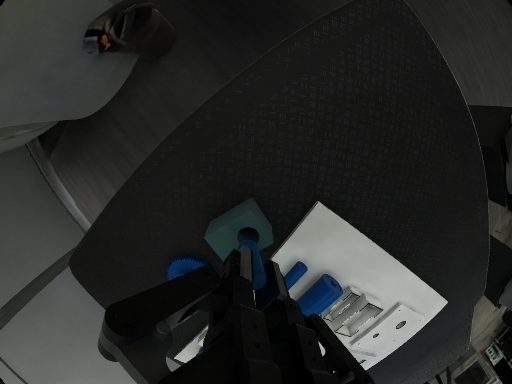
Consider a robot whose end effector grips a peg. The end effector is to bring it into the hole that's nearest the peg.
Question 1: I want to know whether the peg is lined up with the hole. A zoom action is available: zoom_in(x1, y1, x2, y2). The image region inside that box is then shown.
zoom_in(200, 190, 300, 290)
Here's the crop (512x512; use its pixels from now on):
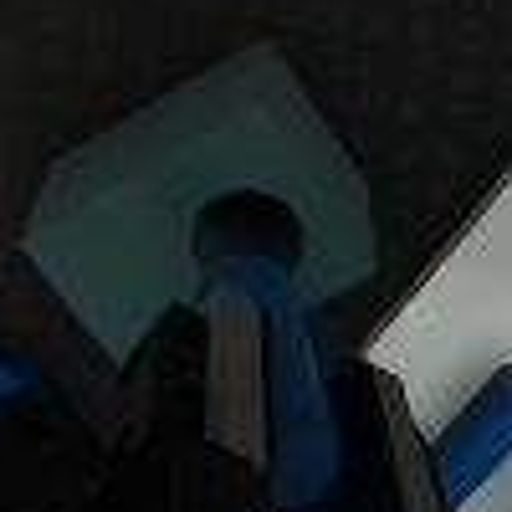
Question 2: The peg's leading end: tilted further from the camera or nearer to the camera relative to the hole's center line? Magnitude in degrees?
further, 7.1°
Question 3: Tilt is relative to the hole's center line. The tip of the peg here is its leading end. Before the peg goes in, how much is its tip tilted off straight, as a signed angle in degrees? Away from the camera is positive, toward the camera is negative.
+7.1°
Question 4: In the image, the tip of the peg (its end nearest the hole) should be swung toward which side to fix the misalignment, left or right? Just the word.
right
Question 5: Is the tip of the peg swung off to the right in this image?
No.
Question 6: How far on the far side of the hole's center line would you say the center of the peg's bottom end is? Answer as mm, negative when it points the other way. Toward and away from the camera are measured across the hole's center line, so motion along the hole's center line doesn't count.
3.9
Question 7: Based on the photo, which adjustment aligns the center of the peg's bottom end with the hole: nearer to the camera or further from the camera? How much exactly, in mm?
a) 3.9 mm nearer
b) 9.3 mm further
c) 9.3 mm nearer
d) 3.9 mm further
a
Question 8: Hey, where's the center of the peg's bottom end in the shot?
x=243, y=297
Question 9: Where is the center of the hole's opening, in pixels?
x=247, y=241
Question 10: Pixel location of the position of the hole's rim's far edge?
x=243, y=289
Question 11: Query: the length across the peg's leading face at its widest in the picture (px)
98 px
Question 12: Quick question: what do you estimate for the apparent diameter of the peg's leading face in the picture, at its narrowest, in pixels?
87 px
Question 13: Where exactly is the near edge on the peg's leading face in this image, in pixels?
x=247, y=252
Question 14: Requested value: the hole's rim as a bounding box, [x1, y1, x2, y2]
[190, 190, 304, 289]
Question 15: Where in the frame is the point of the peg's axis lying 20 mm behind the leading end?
x=256, y=354
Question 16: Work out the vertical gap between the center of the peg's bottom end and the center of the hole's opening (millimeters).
11.8 mm
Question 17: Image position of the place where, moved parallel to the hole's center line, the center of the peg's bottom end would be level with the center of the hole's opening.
x=246, y=261
